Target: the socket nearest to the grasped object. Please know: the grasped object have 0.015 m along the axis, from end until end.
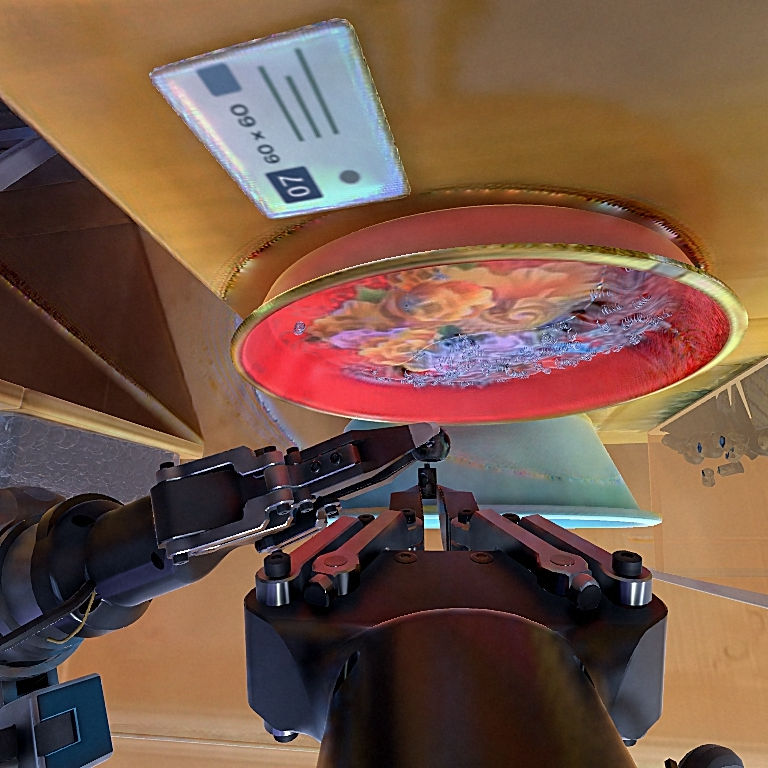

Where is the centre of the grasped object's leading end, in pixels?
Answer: [427, 463]

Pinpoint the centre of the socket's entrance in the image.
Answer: [430, 460]

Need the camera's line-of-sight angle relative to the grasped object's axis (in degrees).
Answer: 87

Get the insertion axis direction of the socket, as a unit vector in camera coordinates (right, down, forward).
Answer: [0.00, -0.96, 0.29]

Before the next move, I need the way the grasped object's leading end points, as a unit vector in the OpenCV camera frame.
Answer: [-0.01, -0.98, 0.20]

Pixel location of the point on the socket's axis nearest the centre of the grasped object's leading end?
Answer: [430, 462]

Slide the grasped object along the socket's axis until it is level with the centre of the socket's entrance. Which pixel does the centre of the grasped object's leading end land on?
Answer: [426, 461]

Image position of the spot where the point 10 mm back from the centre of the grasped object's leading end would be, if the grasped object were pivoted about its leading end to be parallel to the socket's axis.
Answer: [427, 486]

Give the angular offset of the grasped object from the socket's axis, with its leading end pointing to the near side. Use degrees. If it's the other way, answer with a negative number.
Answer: 5

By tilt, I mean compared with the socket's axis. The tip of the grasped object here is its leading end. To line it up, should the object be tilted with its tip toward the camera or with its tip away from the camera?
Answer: Tilt it 5° with its tip away from the camera.

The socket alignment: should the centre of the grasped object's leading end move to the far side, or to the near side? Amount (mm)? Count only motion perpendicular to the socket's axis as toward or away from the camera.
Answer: Unclear from this view: somewhere between 10.0 mm to the near side and 3.0 mm to the far side. A closer look or another angle would help.
